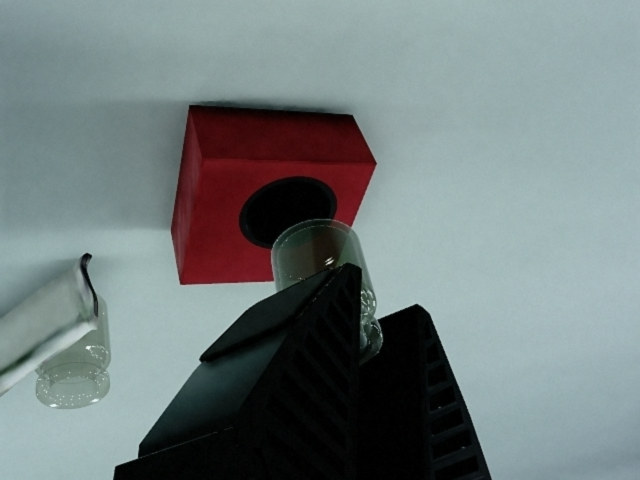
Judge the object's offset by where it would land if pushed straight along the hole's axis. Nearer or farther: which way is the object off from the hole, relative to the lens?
Nearer
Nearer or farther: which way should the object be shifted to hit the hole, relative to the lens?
Farther
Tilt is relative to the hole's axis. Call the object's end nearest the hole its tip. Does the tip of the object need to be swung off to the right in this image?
No.
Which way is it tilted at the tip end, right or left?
right
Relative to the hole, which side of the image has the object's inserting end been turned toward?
Right
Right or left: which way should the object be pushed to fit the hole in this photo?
It should be pushed to the left.
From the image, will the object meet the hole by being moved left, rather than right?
Yes
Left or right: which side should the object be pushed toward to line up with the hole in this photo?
left
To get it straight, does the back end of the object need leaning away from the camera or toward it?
Away from the camera
